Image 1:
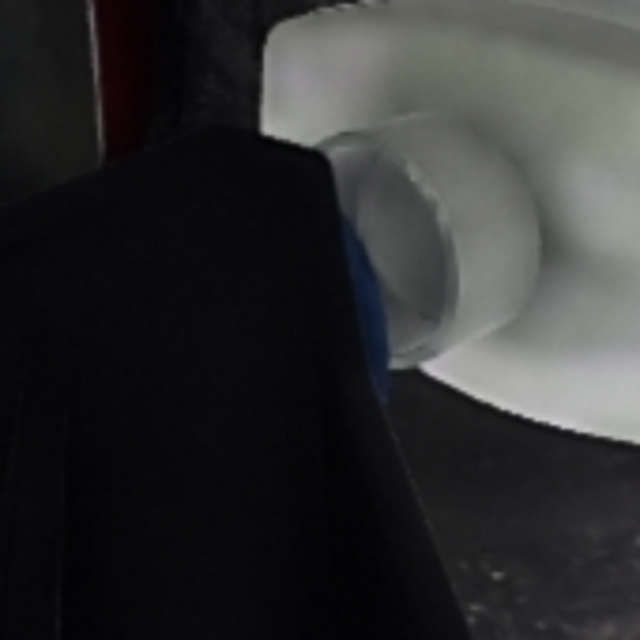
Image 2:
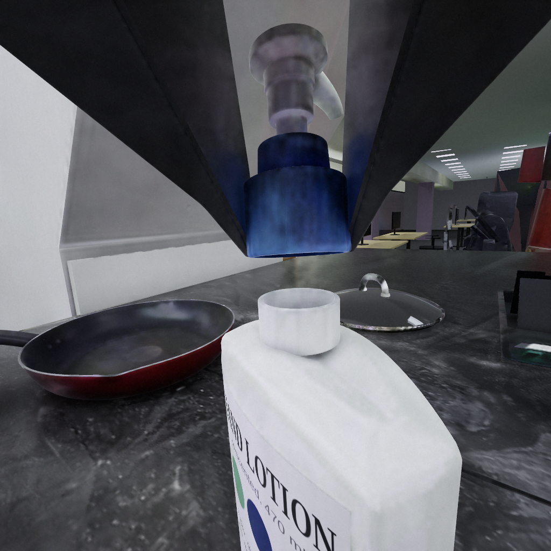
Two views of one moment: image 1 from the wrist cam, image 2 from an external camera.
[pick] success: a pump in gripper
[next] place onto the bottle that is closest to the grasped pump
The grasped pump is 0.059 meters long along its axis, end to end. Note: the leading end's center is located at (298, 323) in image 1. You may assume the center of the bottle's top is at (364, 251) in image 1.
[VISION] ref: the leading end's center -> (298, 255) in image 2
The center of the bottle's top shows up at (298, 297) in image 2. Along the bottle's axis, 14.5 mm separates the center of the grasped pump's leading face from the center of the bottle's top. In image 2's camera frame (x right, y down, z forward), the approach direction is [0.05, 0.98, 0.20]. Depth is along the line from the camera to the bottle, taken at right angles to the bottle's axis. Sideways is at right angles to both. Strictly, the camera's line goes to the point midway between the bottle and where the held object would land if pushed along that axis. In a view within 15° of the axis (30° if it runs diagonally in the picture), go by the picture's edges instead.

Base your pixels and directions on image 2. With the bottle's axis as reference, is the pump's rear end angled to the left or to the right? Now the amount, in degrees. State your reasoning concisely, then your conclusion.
Leading end at (298, 255)
50 mm back along its center line: (289, 83)
If it were straight, that would be at (292, 66)
The difference has a component of 3.6 px to the left
At about 3.62 px/mm, that's 3.6 / 3.62 = 1.0 mm
Its rear end leans asin(1.0 / 50) = 1° that way, so its leading end points to the right
Answer: Left, 1°
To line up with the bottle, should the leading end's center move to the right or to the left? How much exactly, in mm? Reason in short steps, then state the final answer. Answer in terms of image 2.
Leading end at (298, 255), bottle at (298, 297)
Gap along the axis ≈ 14.5 mm
Pushed straight on, it lands at (300, 302)
Its miss has a component of 1.9 px to the right
Scale that way ≈ 3.18 px/mm
Offset = 1.9 / 3.18 = 0.6 mm
Answer: Left, 0.6 mm
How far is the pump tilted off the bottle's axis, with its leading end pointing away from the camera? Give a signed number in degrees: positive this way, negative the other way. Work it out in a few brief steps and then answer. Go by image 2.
If it were straight, the pump would be seen about 82° from end-on
It's seen about 92° from end-on
Its rear end leans 92 - 82 = 10° further from the camera, so its leading end points nearer to the camera
Answer: -10
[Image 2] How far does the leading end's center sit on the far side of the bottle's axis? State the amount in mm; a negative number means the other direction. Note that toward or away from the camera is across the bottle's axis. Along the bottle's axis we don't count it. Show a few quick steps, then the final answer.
Image 2: leading end at (298, 255), bottle at (298, 297)
Image 1: leading end at (298, 323), bottle at (364, 251)
Let g be the gap along the axis, d the offset away from image 2's camera, and s the offset to the right in image 2
s ≈ 0.6 mm
In image 2 it looks 12.5 mm out along the axis: 0.96 g + 0.27 d = 12.5
In image 1 it looks 4.4 mm across the axis (down is positive): -0.89 d - 0.46 s = 4.4
Solving: g = 14.5 mm, d = -5.3 mm
Answer: -5.3
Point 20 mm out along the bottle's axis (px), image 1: (224, 301)
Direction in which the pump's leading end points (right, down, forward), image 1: [0.85, -0.04, 0.53]
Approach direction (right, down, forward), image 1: [0.76, -0.14, 0.64]
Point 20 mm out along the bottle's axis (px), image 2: (296, 235)
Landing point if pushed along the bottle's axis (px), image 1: (396, 284)
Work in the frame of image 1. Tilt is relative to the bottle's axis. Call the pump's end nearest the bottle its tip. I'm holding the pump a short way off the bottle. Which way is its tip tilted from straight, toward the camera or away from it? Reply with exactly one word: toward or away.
toward
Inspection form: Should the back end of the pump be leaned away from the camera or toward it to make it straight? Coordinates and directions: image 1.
The back end should be leaned 5° toward the camera.
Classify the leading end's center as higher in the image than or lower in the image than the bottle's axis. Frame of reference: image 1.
Lower
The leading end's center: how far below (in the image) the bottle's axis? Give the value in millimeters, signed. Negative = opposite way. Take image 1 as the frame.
4.5
